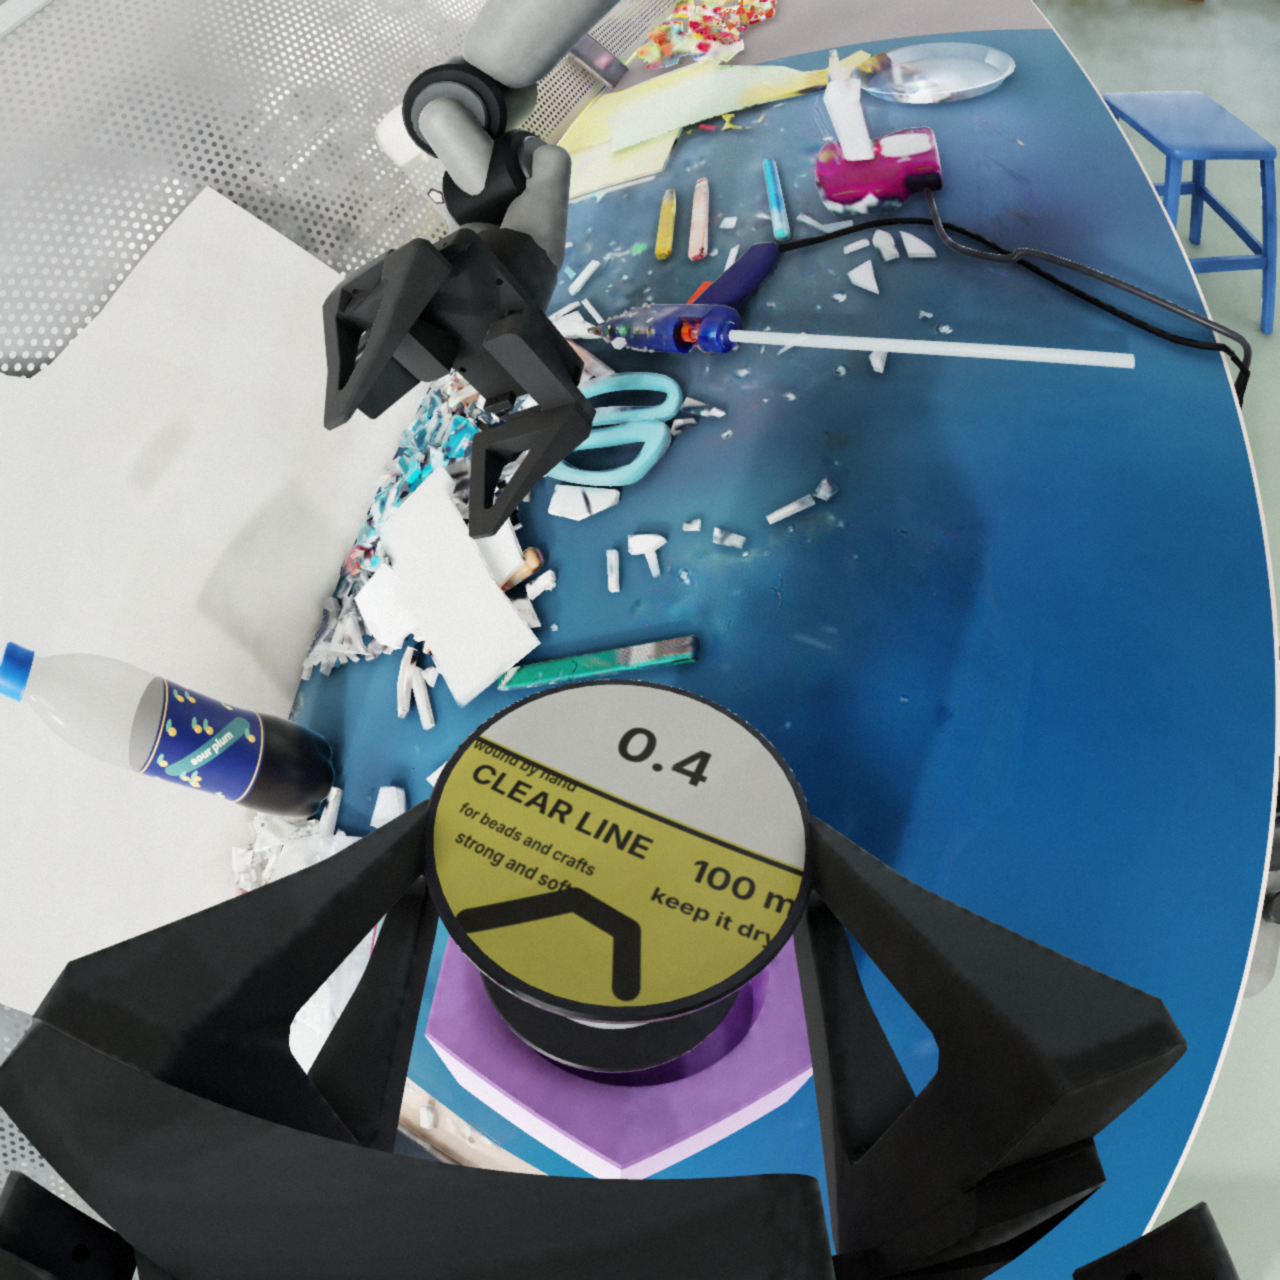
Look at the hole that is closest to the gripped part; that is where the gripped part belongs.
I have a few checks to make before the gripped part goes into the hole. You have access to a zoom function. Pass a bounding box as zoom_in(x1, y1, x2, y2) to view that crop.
zoom_in(250, 550, 880, 1180)
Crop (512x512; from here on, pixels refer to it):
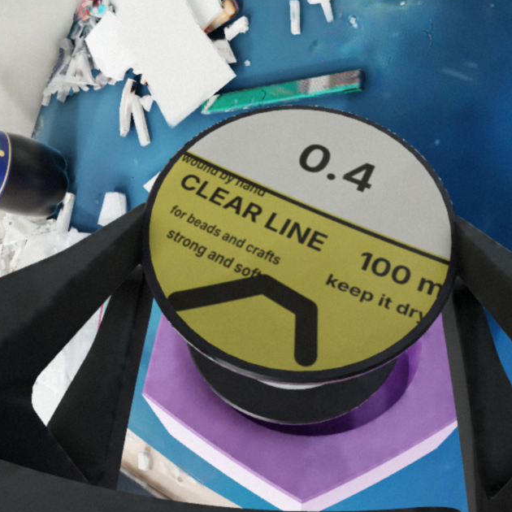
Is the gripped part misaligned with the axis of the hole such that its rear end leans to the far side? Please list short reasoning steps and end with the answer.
If it were straight, the gripped part would be seen about 29° from end-on
It's seen about 19° from end-on
Its rear end leans 29 - 19 = 10° to the near side, so its leading end points to the far side
Final answer: No
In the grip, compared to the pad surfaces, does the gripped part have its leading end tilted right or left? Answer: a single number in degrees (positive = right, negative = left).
0
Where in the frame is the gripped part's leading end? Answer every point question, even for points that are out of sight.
(294, 320)
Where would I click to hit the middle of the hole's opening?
(310, 331)
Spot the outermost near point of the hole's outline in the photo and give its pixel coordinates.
(306, 436)
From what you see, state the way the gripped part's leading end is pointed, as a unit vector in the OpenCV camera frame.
[-0.06, 0.73, 0.68]
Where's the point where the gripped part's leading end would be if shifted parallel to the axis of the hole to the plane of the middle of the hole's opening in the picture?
(294, 330)
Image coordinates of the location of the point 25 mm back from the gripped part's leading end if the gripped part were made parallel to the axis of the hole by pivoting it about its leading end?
(295, 277)
